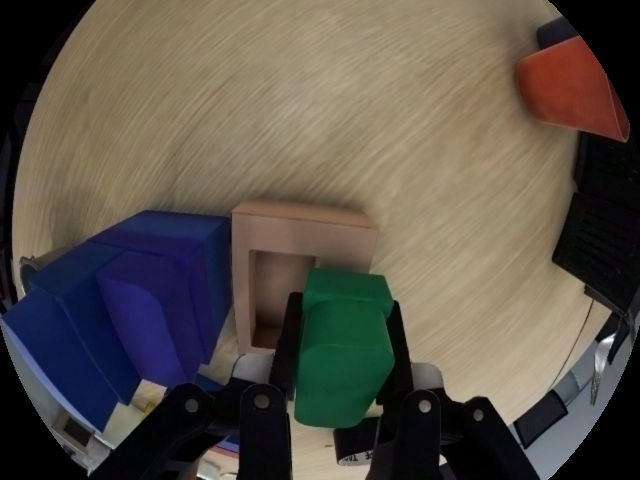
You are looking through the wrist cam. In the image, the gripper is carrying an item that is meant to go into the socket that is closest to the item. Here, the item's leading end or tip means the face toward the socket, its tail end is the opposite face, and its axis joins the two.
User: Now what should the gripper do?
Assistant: Swing the item's tail end 7° right, pivoting on its leading end. Move the item 27.1 mm left and 1.9 mm toward the camera. Then push it straight in.
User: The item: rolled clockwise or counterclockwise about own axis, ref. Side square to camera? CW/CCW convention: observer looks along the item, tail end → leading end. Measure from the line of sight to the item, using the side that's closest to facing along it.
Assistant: Clockwise
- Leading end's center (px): (336, 327)
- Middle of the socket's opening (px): (280, 309)
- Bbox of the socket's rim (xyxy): [248, 248, 321, 351]
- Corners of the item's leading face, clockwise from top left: (308, 266), (385, 274), (355, 368), (299, 363)
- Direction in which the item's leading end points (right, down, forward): [0.05, -0.36, 0.93]
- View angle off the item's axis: 43°
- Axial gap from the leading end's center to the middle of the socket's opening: 13.7 mm
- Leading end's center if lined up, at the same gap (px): (278, 327)
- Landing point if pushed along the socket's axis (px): (333, 310)
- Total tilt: 7°
